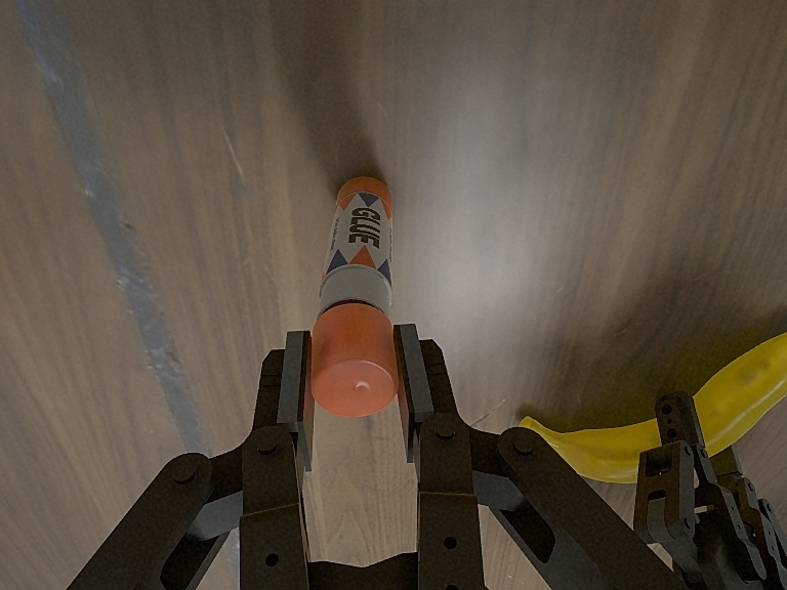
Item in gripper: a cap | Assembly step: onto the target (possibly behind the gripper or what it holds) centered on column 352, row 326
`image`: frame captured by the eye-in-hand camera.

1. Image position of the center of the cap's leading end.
(352, 335)
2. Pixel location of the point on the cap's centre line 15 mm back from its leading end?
(354, 366)
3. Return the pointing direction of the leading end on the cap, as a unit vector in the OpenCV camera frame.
[-0.09, -0.59, 0.80]
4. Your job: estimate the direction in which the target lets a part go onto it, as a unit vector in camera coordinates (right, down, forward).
[0.00, -0.59, 0.81]
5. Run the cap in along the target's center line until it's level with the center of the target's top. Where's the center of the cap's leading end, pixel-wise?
(353, 327)
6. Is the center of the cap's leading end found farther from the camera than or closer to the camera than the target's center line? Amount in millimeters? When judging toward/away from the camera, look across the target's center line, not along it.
0.4 mm farther
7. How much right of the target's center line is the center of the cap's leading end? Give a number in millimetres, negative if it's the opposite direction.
0.3
